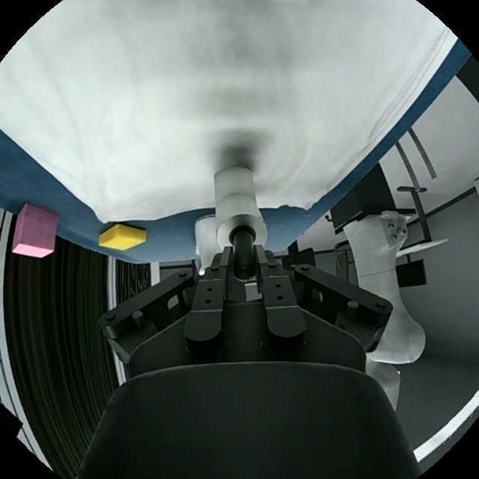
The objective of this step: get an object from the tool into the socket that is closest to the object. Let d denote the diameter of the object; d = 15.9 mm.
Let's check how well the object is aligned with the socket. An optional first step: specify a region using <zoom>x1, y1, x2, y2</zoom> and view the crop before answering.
<zoom>190, 200, 290, 300</zoom>
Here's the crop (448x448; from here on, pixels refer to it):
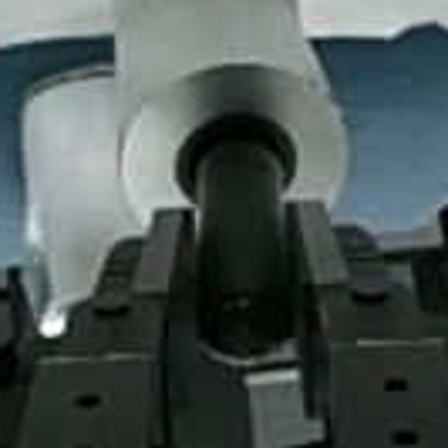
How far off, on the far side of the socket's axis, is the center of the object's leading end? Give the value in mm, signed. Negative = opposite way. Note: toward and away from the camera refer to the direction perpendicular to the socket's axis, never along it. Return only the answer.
0
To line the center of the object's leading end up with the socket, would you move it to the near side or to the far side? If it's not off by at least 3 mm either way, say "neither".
neither
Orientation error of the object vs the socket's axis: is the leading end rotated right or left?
right
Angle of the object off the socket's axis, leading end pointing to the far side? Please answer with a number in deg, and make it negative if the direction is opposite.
+1
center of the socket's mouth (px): [236, 166]
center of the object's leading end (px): [239, 175]
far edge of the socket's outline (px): [245, 205]
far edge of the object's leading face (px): [247, 209]
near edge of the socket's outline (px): [226, 125]
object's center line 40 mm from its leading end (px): [245, 313]
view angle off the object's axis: 33°
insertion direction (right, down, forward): [-0.11, -0.54, 0.84]
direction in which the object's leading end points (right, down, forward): [-0.01, -0.54, 0.84]
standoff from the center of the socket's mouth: 4 mm
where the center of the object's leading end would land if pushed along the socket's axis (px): [237, 164]
